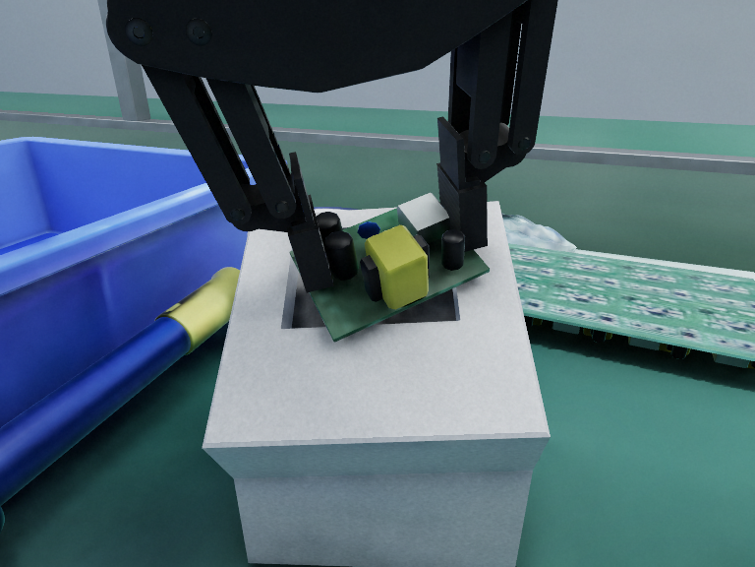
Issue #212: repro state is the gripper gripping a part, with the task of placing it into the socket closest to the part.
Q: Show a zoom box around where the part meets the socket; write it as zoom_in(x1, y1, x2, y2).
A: zoom_in(190, 40, 560, 410)
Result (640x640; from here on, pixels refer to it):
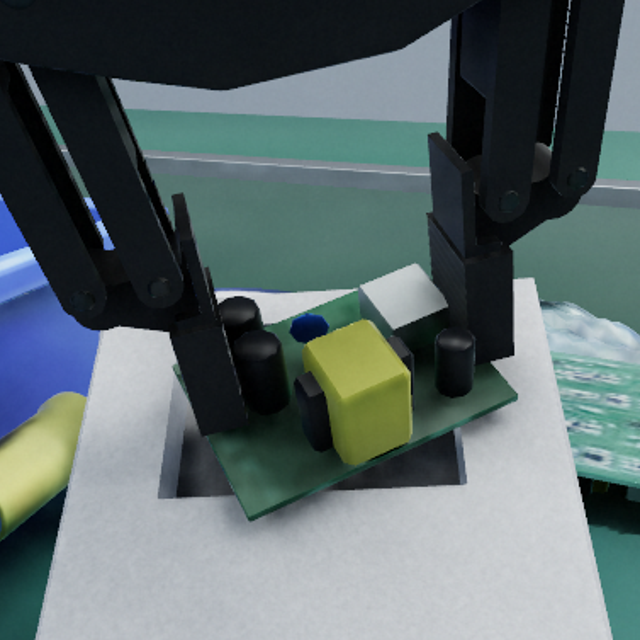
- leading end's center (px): [338, 384]
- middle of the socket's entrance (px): [311, 399]
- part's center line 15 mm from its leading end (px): [330, 322]
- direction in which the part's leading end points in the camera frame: [0.10, 0.62, 0.78]
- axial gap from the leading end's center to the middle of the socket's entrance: 2.5 mm
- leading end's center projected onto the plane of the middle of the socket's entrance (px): [339, 394]
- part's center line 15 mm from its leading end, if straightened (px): [332, 322]

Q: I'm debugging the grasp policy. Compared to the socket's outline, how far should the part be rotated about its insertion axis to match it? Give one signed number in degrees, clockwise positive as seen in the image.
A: 25°

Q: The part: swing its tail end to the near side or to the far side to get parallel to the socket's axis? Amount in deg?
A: near side, 1°

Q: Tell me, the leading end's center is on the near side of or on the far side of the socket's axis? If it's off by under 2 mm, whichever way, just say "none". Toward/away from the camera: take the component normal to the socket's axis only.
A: none

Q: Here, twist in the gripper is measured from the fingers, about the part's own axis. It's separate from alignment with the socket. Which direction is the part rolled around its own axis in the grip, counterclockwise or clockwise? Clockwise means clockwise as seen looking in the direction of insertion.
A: counterclockwise
